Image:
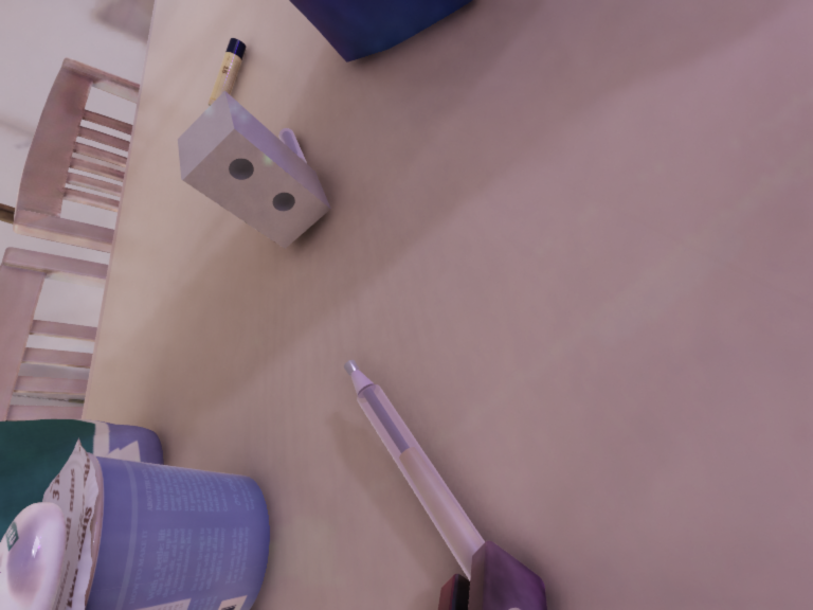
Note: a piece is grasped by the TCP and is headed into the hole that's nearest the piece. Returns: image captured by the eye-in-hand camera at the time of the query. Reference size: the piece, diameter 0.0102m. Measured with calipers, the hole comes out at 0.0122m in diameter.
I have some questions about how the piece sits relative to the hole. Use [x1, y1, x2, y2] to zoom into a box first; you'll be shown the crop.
[130, 150, 490, 510]
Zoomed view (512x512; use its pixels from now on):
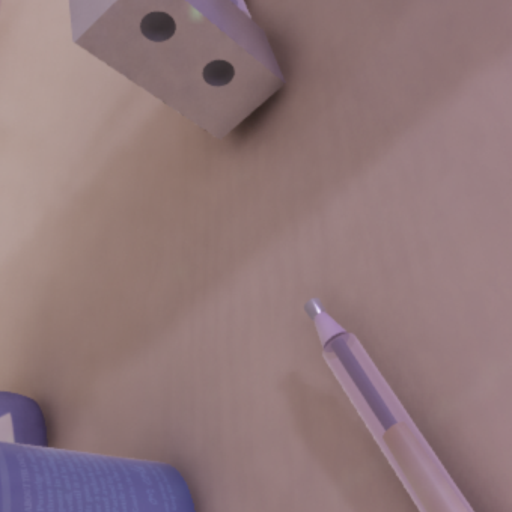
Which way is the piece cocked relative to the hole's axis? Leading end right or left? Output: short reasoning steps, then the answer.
Leading end at (311,304)
50 mm back along its center line: (406,450)
If it were straight, that would be at (368,467)
The difference has a component of 42.6 px right
At about 4.2 px/mm, that's 42.6 / 4.2 = 10.1 mm
Its rear end leans asin(10.1 / 50) = 12° that way, so its leading end points left
=> Left
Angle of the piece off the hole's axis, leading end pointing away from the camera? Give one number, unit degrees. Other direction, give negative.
-1
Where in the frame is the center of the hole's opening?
(218,73)
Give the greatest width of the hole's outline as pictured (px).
32 px
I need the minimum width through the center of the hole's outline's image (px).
27 px
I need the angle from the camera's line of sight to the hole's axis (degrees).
35 degrees
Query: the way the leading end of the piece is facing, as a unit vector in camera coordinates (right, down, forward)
[-0.53, -0.64, 0.56]
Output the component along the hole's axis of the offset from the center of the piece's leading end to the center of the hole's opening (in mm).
117.6 mm
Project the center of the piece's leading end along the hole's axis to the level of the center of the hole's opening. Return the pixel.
(231,69)
